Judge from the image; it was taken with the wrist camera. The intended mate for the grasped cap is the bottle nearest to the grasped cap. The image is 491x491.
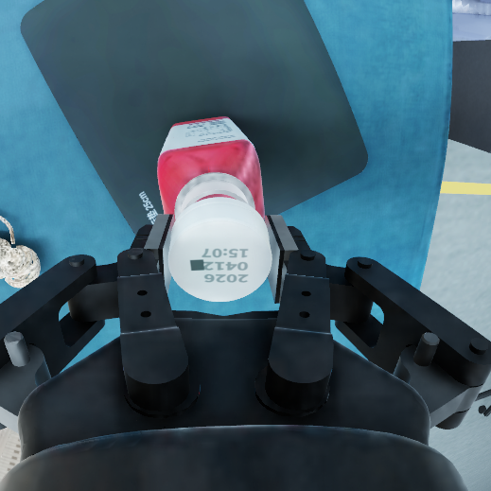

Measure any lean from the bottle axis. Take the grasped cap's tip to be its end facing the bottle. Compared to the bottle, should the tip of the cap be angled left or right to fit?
Left.

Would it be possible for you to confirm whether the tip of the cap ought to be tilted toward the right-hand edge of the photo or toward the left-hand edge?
It ought to be tilted toward the left-hand edge.

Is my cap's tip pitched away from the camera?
No.

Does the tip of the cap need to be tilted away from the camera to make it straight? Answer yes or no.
yes

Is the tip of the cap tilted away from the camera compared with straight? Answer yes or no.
no
